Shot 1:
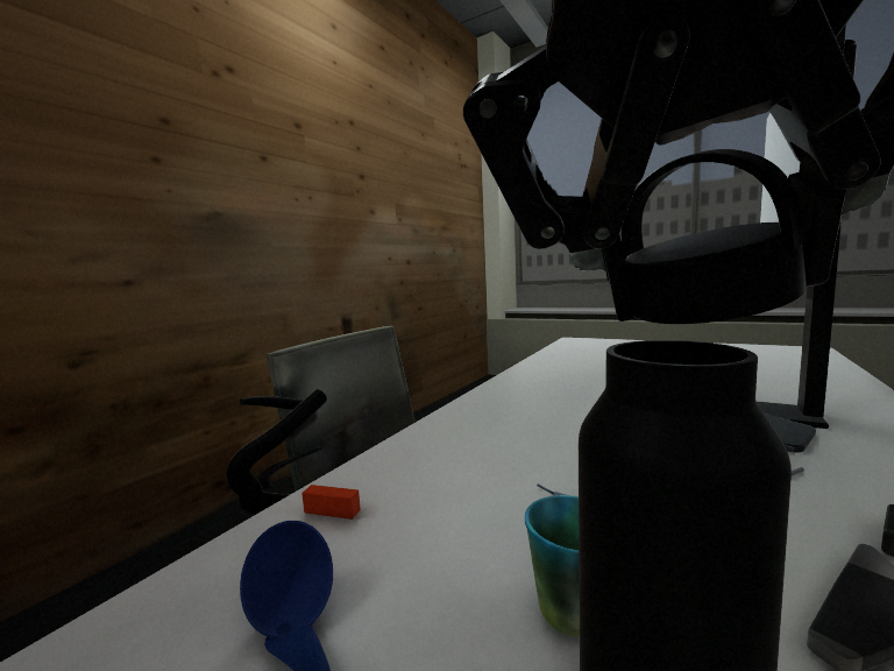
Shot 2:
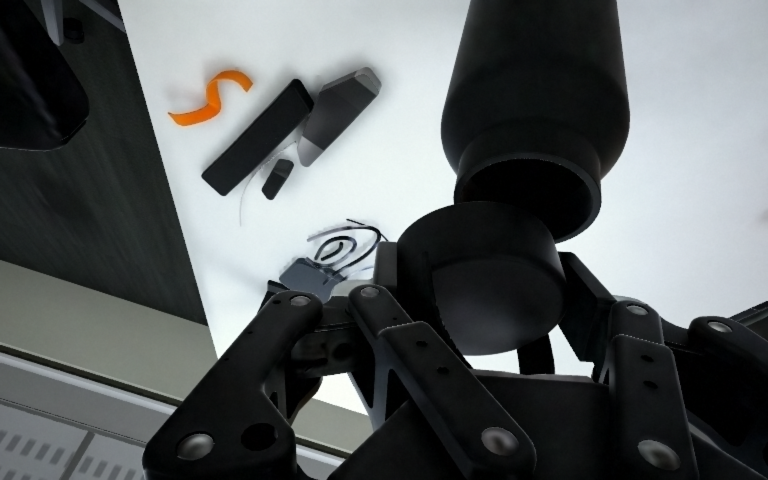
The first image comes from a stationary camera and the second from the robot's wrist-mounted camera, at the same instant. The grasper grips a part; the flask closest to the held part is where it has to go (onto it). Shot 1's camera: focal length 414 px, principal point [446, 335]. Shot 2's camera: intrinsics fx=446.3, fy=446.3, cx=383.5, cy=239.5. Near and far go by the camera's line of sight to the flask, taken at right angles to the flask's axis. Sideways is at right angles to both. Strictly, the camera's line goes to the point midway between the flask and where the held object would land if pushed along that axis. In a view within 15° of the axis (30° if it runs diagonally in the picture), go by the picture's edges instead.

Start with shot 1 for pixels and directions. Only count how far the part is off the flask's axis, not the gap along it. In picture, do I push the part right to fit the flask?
No
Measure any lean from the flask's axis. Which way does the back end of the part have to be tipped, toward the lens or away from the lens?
Away from the lens
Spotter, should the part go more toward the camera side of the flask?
Yes
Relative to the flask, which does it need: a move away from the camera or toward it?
toward
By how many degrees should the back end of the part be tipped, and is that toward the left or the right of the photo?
9°, toward the right.
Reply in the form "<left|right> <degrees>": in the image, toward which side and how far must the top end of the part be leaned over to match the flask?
right 9
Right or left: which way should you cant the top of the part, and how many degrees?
Right, 9 degrees
